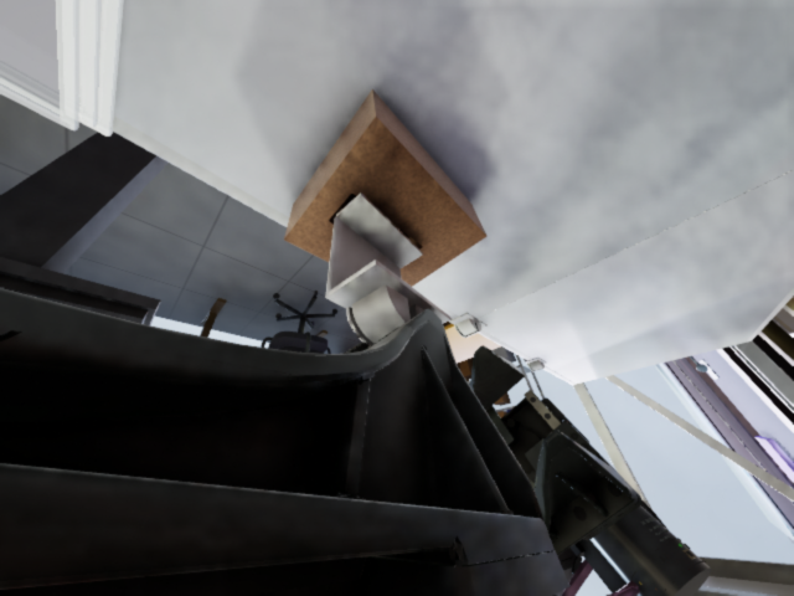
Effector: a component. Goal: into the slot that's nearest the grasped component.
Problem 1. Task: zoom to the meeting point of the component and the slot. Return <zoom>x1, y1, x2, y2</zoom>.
<zoom>210, 130, 480, 400</zoom>
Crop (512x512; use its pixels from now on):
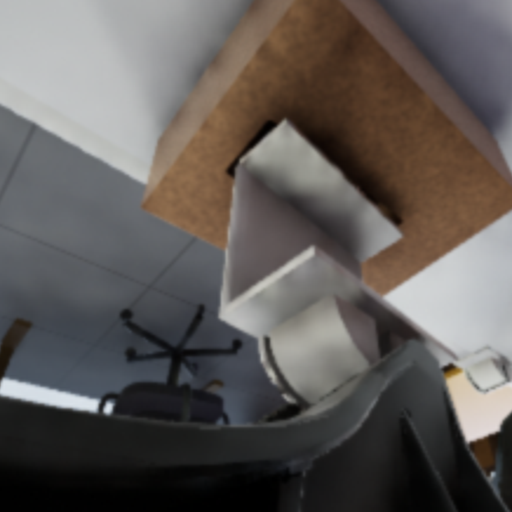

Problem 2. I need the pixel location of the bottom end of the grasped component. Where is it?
[327, 200]

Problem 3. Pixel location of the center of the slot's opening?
[321, 198]

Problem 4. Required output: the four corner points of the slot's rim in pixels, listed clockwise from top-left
[269, 118], [404, 221], [358, 256], [223, 172]

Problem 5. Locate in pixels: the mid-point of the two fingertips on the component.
[360, 358]

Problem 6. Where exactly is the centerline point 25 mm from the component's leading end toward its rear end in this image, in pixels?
[331, 253]

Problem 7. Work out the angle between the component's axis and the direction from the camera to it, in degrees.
39

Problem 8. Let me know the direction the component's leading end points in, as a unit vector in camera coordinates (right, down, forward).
[-0.09, -0.80, 0.59]

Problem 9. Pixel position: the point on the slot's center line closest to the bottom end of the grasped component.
[321, 205]

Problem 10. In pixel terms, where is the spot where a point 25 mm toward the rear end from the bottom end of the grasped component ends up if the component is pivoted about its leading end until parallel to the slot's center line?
[332, 253]

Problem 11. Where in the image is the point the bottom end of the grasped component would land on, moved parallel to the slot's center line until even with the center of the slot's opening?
[326, 193]

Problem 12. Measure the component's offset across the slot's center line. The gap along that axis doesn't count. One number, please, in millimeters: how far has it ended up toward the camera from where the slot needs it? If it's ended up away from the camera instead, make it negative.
+2 mm

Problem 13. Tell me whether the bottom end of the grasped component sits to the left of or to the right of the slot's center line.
Right

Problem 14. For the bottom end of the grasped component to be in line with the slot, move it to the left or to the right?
Left

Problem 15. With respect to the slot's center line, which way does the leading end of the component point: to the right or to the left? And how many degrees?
1° right

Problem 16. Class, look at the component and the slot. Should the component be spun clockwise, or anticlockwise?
anticlockwise

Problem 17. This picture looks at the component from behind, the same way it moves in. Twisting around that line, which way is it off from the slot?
Clockwise.

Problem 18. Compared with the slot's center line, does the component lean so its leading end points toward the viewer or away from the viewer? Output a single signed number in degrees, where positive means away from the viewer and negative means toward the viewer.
1
